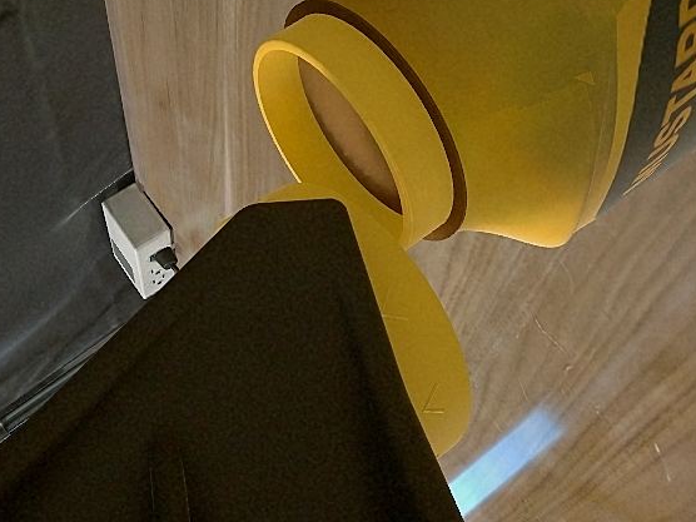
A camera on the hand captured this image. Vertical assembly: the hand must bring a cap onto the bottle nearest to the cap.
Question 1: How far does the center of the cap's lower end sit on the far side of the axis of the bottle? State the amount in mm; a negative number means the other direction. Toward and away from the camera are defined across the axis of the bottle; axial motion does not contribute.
-4.3
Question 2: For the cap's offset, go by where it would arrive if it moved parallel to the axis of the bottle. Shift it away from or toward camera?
Away
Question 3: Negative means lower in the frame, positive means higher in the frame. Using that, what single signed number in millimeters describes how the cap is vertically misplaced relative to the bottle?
-21.3 mm
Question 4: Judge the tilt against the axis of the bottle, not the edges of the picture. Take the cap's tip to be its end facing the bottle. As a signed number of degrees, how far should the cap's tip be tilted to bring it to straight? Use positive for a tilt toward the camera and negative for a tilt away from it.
+9°
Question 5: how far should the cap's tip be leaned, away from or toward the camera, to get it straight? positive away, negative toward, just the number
-9°
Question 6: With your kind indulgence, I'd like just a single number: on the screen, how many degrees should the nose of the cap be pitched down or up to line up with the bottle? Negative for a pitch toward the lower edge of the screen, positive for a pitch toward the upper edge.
+2°
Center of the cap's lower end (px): [357, 318]
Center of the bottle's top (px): [326, 151]
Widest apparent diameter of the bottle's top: 254 px
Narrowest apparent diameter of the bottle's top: 94 px
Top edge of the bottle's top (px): [254, 48]
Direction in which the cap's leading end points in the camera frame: [0.77, -0.43, 0.46]
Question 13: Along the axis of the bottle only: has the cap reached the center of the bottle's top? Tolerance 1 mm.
No
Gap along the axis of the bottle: 11.8 mm
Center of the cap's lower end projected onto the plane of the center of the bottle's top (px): [423, 269]
